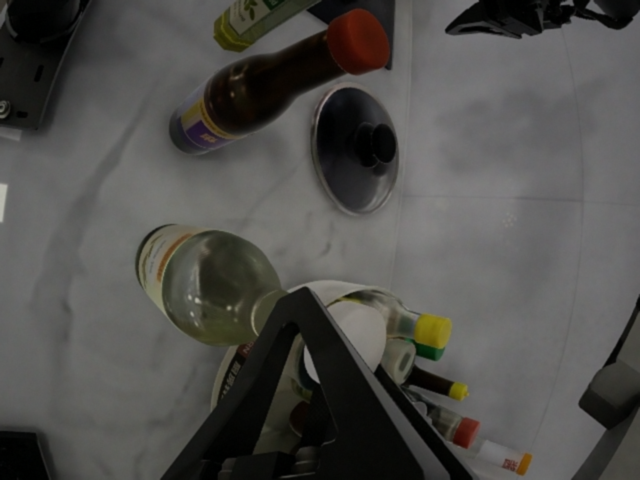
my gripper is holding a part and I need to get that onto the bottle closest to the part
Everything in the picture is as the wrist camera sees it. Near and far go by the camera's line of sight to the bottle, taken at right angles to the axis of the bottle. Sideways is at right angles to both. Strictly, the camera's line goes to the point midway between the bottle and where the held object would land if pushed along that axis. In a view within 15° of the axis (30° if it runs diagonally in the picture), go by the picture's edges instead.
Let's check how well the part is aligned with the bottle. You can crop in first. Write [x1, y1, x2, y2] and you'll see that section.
[180, 200, 420, 440]
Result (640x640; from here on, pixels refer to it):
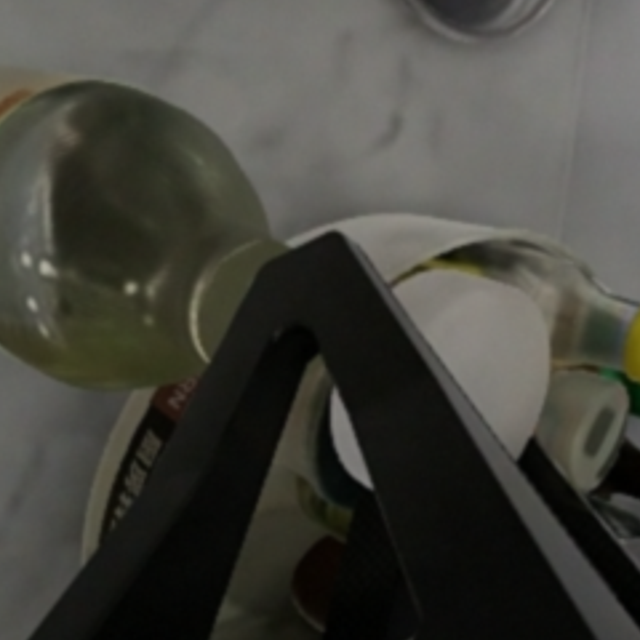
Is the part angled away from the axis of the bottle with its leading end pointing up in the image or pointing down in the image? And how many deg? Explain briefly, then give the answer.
Leading end at (414, 379)
10 mm back along its center line: (471, 402)
If it were straight, that would be at (471, 402)
The difference has a component of 0.2 px down in the image
At about 7.85 px/mm, that's 0.2 / 7.85 = 0.0 mm
Its rear end leans asin(0.0 / 10) = 0° that way
Answer: 0°
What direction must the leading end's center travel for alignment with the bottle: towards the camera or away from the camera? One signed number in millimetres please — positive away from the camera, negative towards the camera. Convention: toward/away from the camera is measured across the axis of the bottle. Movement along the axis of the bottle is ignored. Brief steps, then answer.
Leading end at (414, 379), bottle at (286, 321)
Gap along the axis ≈ 37.2 mm
Pushed straight on, it lands at (252, 308)
Its miss has a component of 36.2 px towards the camera
Scale that way ≈ 4.53 px/mm
Offset = 36.2 / 4.53 = 8.0 mm
Answer: 8.0
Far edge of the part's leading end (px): (476, 404)
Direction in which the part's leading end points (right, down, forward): [-0.68, -0.08, 0.73]
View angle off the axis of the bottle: 42°
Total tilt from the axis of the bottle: 0°
